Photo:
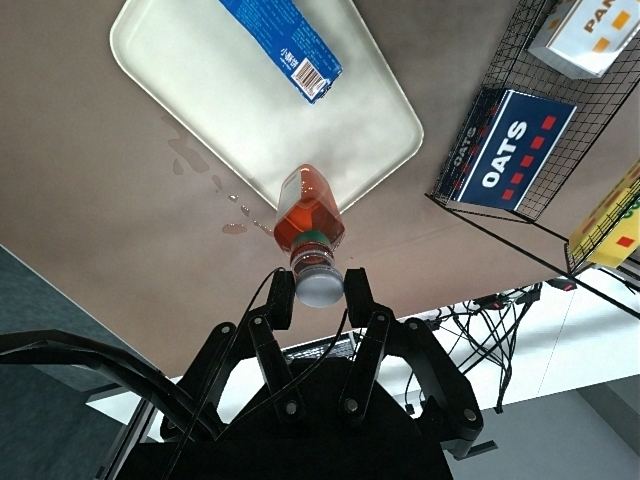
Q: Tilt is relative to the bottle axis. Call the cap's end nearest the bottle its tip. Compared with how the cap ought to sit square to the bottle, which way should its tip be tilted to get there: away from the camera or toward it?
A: Away from the camera

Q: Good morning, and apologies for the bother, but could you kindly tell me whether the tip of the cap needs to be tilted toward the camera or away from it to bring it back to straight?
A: Away

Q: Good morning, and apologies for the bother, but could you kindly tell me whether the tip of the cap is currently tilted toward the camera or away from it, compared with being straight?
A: Toward

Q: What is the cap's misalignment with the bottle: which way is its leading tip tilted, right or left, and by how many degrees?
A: Right, 4 degrees

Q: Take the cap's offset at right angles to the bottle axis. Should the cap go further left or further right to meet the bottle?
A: left
